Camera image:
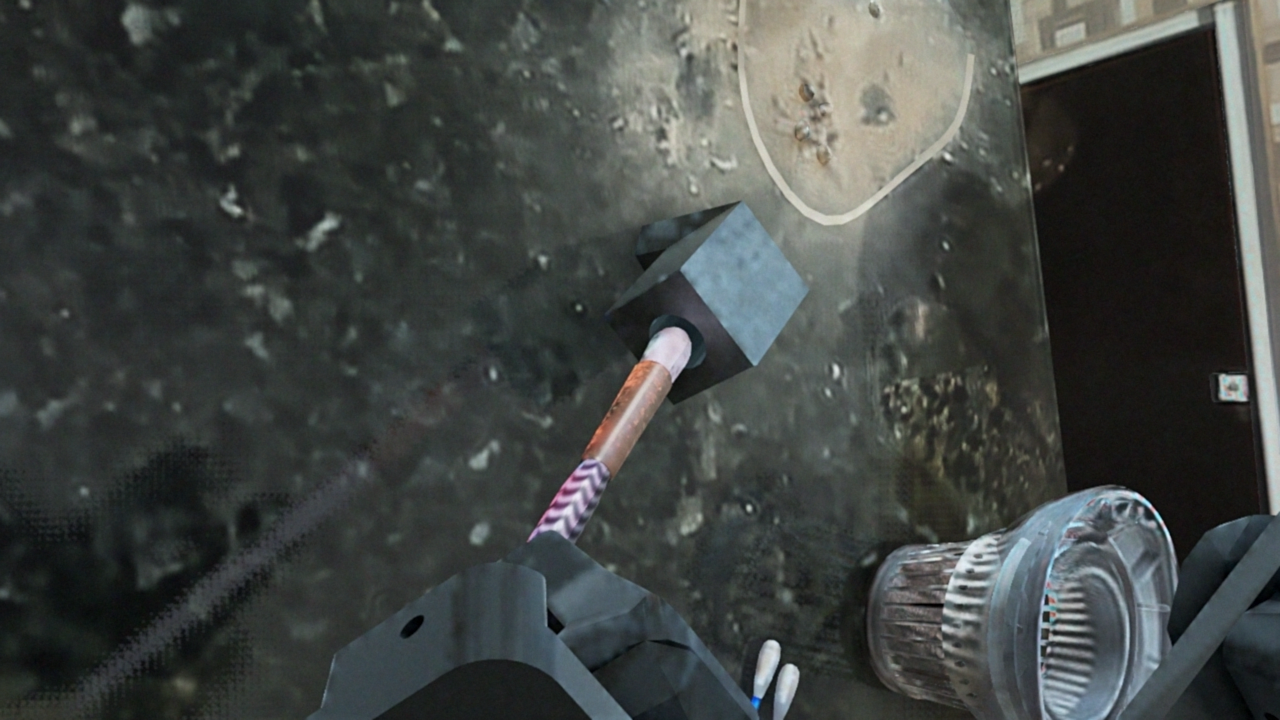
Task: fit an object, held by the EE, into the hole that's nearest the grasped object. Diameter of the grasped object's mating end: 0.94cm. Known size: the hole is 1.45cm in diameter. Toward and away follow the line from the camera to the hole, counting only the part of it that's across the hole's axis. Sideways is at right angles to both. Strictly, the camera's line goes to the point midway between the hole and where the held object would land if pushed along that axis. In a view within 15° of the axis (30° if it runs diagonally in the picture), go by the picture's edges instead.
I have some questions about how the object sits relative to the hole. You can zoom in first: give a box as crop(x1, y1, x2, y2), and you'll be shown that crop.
crop(560, 270, 740, 450)
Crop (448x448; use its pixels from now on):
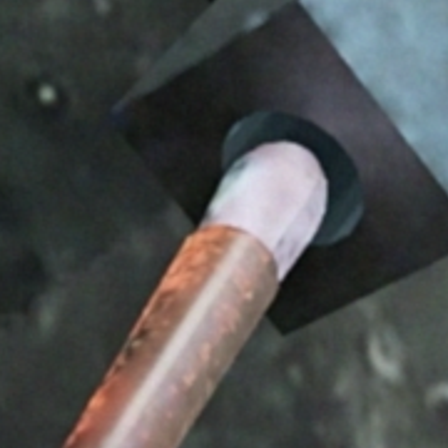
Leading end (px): (297, 159)
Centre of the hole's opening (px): (292, 179)
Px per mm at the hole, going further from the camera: 7.9
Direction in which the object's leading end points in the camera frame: [0.39, -0.60, 0.70]
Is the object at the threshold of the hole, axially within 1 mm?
Yes
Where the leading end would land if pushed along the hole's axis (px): (301, 154)
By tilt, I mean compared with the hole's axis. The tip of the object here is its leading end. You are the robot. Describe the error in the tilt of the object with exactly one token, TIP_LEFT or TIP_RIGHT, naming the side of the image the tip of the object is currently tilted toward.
TIP_LEFT
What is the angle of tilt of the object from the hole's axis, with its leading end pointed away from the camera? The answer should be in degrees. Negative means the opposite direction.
-1.3
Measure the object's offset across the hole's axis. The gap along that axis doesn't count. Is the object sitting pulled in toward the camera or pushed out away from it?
Pulled in toward the camera, 3 mm.
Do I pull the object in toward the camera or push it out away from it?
Push it out away from the camera, 3 mm.
